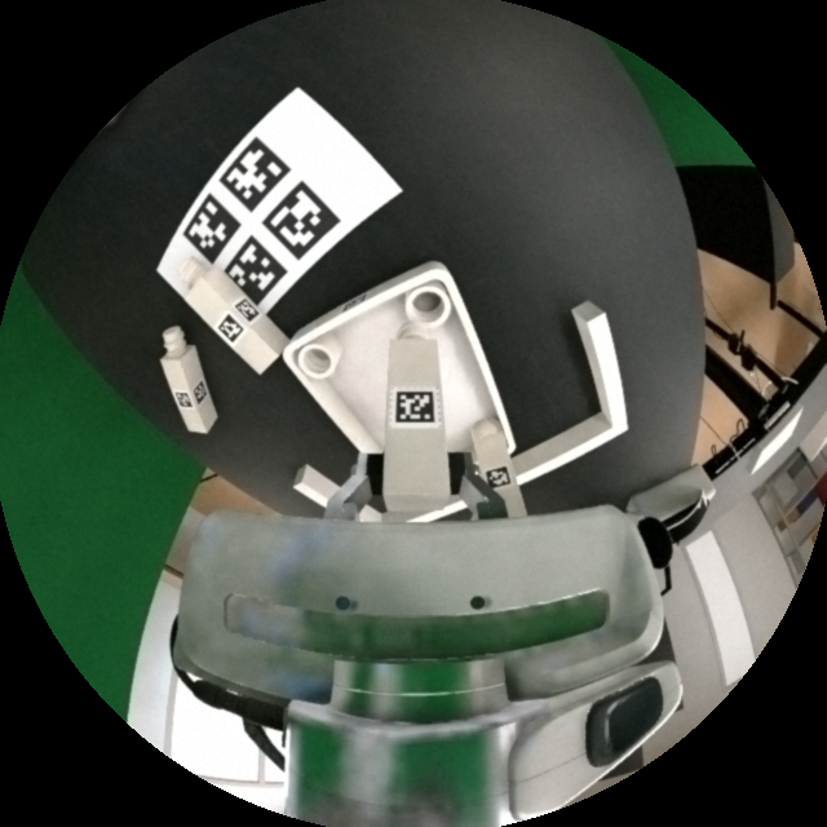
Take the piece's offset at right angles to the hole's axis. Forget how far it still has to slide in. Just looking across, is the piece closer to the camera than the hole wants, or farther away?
farther away

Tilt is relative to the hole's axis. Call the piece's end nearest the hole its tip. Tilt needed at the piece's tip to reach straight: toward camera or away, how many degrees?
Away, 16°

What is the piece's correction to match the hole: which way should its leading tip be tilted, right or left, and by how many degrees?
Left, 2 degrees

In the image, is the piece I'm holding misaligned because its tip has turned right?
Yes

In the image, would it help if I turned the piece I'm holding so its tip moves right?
No

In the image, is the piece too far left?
Yes

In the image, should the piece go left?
No

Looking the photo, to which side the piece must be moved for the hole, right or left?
Right
